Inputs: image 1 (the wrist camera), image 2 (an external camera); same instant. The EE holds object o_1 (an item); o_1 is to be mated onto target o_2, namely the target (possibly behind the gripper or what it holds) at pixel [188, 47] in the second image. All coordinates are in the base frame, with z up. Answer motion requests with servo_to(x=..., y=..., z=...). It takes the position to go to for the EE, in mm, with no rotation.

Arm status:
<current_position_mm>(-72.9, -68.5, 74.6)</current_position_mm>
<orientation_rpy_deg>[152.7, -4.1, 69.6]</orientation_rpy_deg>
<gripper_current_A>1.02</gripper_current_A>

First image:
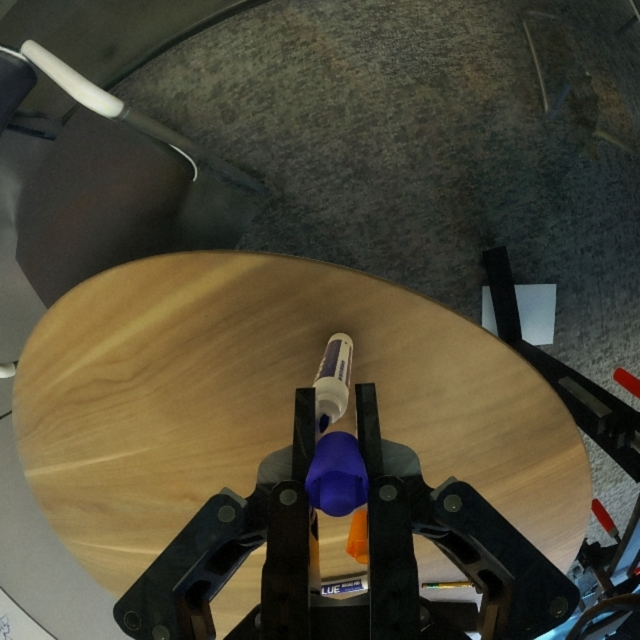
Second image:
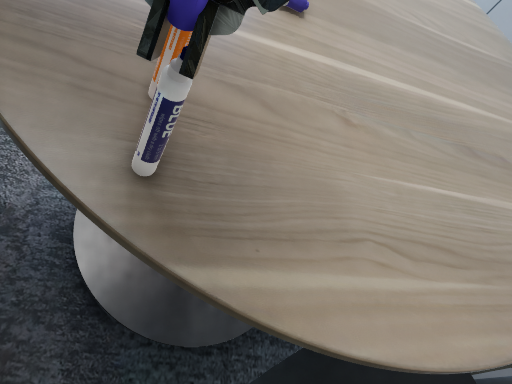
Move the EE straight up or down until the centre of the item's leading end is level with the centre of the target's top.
servo_to(x=-72.9, y=-68.5, z=63.5)
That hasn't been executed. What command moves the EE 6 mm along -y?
servo_to(x=-72.9, y=-74.5, z=74.6)
